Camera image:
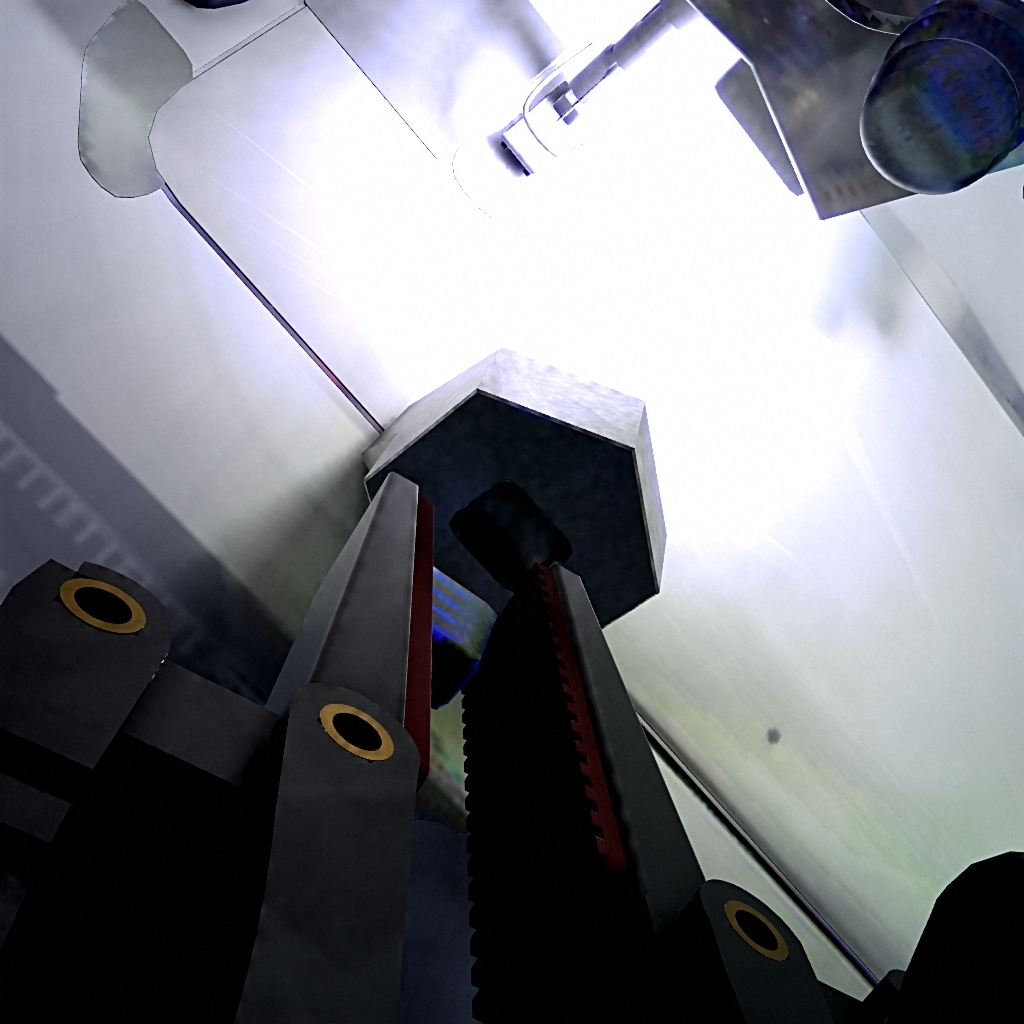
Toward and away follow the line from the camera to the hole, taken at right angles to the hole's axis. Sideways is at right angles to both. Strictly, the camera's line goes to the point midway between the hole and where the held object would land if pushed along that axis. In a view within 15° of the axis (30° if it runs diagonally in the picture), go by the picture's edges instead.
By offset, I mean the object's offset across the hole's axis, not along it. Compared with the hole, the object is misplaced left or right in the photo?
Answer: Left

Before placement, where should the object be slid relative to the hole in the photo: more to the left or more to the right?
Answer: It should be slid more to the right.

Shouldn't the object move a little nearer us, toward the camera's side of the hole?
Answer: No

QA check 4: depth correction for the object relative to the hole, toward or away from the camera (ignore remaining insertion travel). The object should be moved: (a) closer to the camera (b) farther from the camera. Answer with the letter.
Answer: b

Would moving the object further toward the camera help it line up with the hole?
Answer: No

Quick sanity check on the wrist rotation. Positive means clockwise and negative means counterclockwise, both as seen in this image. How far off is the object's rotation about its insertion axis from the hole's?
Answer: -14°
